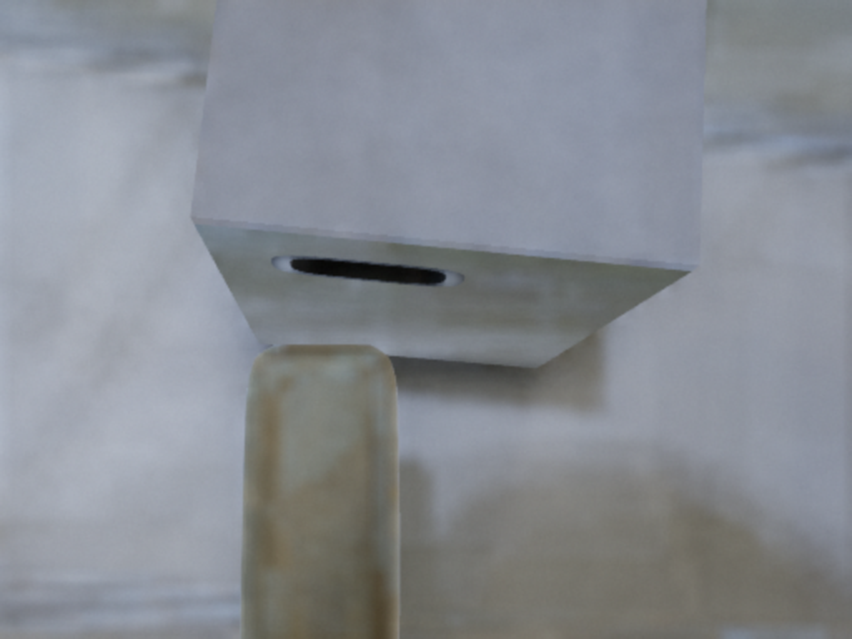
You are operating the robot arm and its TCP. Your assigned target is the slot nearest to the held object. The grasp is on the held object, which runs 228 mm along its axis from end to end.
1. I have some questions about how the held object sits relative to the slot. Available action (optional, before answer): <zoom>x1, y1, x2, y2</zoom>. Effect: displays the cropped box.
<zoom>50, 119, 570, 639</zoom>
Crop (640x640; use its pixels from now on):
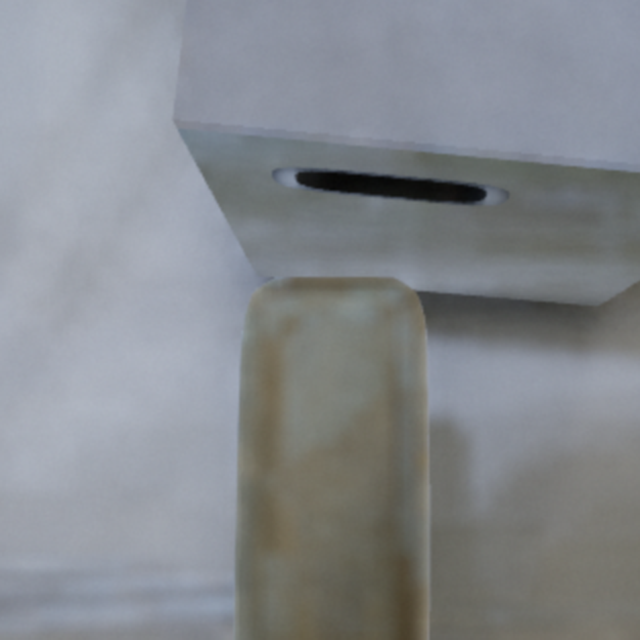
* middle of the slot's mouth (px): (391,187)
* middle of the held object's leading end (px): (335,277)
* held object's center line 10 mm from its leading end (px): (334,405)
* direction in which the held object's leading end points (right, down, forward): [0.00, -0.98, 0.17]
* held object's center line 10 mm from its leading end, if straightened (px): (323,404)
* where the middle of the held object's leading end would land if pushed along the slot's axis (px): (347,154)

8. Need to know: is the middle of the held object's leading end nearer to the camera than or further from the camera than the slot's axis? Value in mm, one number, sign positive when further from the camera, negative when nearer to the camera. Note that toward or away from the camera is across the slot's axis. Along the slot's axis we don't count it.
-10.3

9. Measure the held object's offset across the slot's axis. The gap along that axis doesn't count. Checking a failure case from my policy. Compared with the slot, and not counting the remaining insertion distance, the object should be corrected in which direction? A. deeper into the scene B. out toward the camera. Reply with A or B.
A

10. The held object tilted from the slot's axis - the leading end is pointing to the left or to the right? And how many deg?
5° left
